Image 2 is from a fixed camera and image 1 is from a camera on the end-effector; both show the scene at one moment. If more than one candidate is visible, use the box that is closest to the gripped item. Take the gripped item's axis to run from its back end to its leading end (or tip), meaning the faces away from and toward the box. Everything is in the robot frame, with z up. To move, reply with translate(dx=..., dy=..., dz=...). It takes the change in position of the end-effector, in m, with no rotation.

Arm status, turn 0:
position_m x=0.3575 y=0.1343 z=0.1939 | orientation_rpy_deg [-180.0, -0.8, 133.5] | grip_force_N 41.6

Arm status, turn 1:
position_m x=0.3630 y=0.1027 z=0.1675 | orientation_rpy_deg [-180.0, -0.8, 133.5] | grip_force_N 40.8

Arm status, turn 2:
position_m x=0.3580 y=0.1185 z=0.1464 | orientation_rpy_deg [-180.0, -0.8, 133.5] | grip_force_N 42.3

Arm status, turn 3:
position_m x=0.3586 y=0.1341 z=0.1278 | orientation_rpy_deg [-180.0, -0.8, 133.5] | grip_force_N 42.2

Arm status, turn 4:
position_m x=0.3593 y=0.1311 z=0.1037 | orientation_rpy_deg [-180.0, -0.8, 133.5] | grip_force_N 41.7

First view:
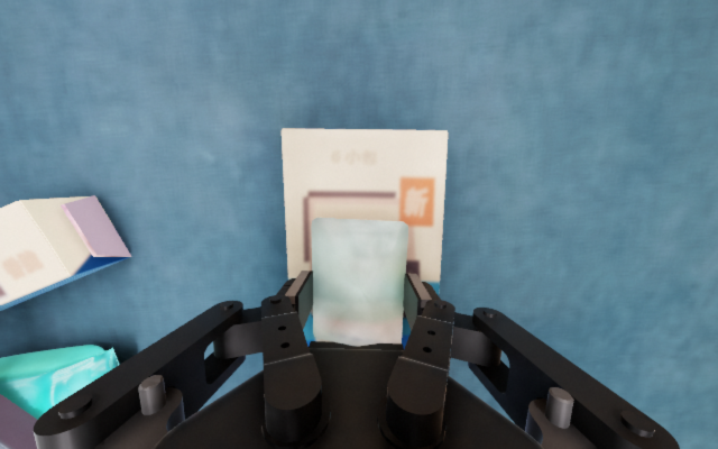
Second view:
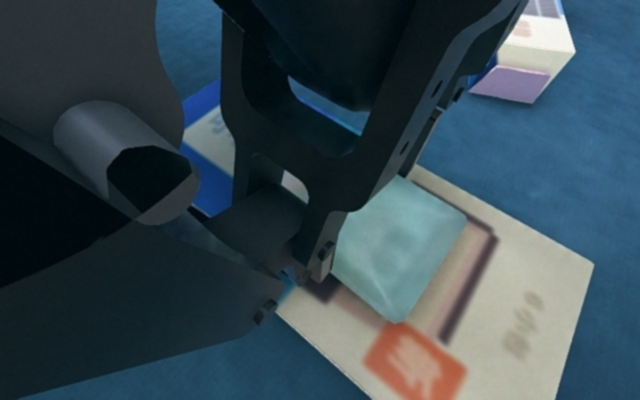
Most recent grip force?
41.7 N
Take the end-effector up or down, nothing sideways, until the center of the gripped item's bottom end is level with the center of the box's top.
translate(dx=0.0000, dy=0.0000, dz=-0.0037)
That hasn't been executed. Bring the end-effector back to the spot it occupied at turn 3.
translate(dx=-0.0007, dy=0.0030, dz=0.0241)
